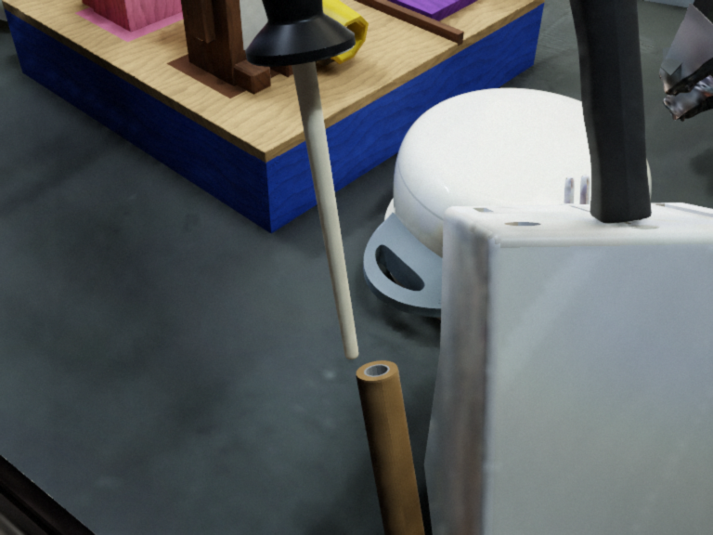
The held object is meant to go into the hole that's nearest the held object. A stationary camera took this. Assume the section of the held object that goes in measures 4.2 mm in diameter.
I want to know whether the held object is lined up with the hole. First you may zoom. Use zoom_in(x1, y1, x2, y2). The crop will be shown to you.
zoom_in(280, 260, 420, 400)
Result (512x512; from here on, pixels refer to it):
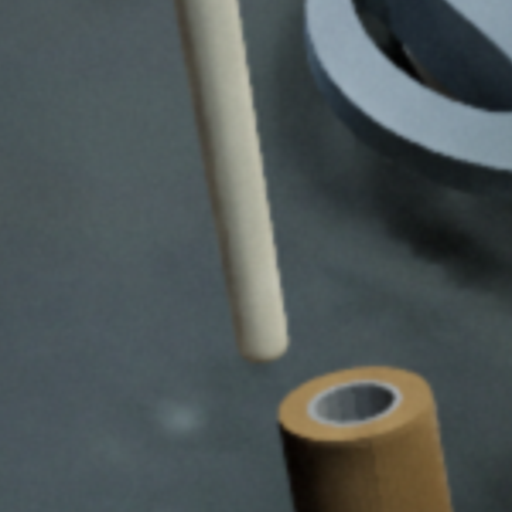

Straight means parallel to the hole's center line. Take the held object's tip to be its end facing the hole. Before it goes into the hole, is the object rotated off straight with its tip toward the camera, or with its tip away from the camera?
It's rotated with its tip away from the camera.

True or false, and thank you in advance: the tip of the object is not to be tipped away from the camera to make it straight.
True

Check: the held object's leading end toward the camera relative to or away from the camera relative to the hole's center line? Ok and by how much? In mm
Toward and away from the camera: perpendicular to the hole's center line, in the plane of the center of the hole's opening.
5 mm away

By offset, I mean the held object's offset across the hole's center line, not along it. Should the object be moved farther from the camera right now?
No
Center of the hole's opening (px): [354, 403]
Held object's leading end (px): [264, 354]
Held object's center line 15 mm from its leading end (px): [233, 169]
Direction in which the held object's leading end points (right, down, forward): [0.14, 0.89, 0.43]
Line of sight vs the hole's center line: 63.1°
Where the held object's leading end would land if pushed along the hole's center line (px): [270, 387]
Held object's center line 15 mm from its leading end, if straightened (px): [228, 160]
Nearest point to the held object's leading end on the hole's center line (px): [348, 369]
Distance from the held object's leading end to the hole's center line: 7 mm
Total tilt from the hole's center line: 6.2°
